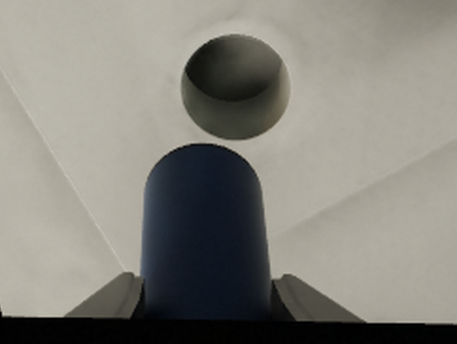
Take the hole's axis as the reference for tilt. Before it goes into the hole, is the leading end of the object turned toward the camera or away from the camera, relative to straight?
toward
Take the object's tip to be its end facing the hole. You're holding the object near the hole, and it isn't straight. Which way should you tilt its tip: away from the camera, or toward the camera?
away
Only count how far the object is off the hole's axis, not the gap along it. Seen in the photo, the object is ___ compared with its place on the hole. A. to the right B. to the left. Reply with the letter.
B
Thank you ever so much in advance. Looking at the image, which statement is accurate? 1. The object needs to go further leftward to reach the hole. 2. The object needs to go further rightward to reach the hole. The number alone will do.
2
